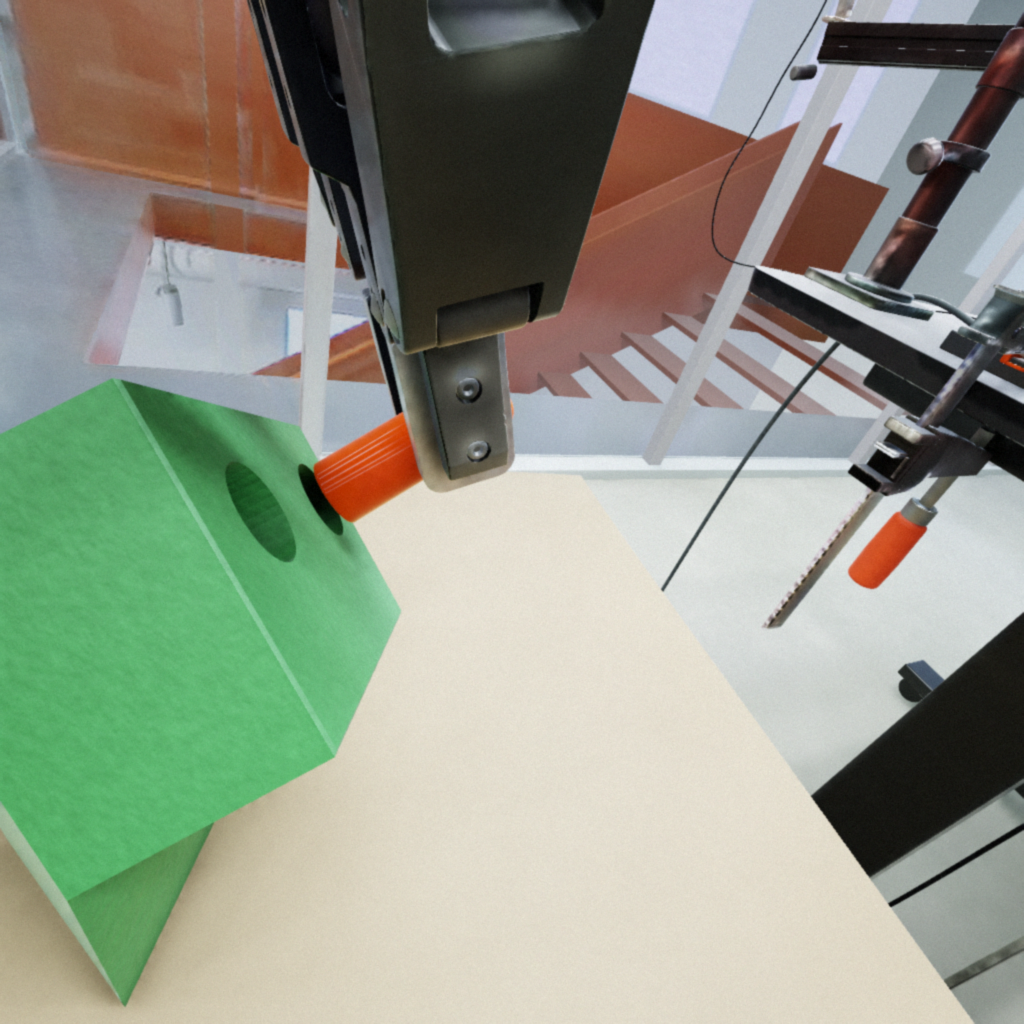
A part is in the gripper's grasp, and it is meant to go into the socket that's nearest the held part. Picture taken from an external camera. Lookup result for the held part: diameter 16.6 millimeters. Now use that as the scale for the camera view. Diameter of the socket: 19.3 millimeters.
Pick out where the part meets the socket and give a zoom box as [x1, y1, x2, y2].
[280, 400, 450, 570]
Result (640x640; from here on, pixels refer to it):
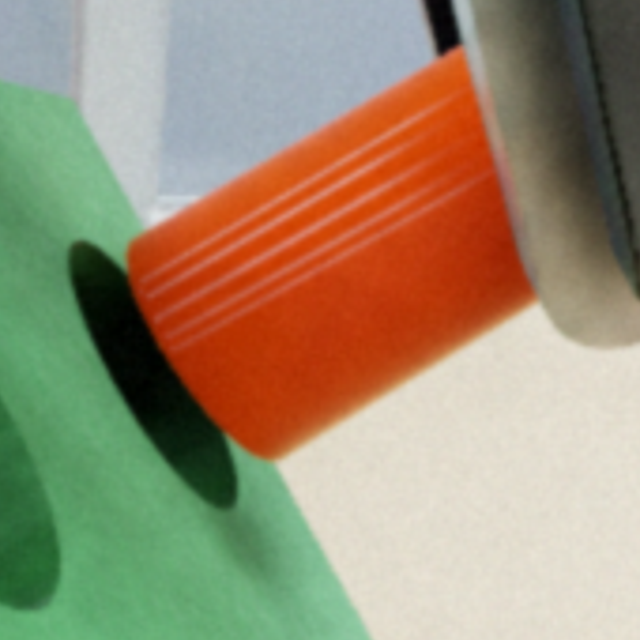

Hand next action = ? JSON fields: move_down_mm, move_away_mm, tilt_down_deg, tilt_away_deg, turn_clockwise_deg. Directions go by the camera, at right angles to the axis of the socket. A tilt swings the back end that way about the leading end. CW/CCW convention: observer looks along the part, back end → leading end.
{"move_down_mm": -0.1, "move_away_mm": 0.0, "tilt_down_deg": 4, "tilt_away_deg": 2, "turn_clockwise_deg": 0}

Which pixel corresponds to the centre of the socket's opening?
[156, 376]

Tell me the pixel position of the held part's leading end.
[202, 353]

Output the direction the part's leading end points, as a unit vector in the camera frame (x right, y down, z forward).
[-0.86, 0.51, 0.00]

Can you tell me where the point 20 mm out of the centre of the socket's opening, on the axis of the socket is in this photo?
[438, 230]

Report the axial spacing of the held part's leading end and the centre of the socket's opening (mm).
3 mm

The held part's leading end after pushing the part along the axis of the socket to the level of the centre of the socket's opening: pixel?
[157, 377]
